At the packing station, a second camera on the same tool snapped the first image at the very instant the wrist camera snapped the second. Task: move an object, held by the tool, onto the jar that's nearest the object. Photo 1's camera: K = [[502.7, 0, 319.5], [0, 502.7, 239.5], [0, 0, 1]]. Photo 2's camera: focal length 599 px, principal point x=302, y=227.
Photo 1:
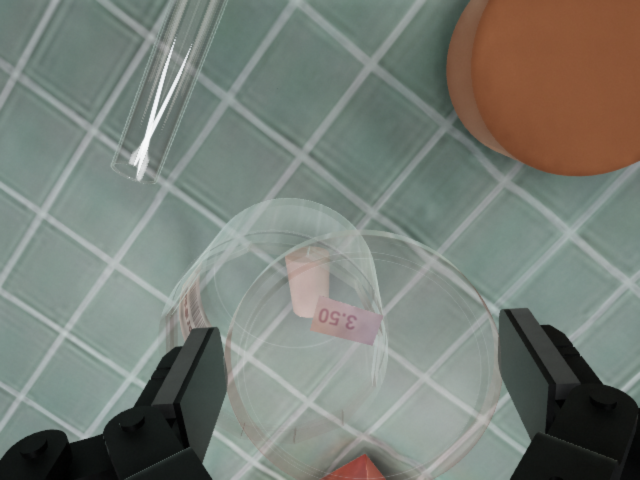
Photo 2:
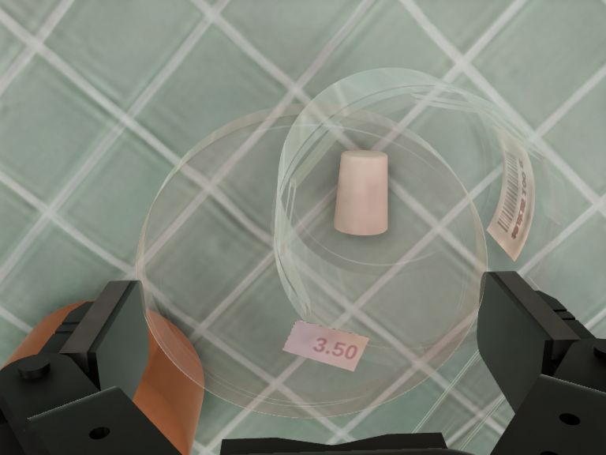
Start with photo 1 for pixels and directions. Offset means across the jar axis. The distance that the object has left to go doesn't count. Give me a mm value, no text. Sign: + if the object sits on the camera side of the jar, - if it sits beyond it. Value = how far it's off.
7.5
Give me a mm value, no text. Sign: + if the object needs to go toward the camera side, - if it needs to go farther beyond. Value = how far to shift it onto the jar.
-7.5
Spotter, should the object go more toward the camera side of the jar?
No
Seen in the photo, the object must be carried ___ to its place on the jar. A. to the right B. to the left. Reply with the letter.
B
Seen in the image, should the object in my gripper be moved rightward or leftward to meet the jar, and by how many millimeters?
Leftward, 28.8 mm
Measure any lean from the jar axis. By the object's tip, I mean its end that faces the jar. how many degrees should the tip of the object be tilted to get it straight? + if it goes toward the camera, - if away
+6.0°
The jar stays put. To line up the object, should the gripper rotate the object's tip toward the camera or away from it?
Rotate the tip 6.0° toward the camera.
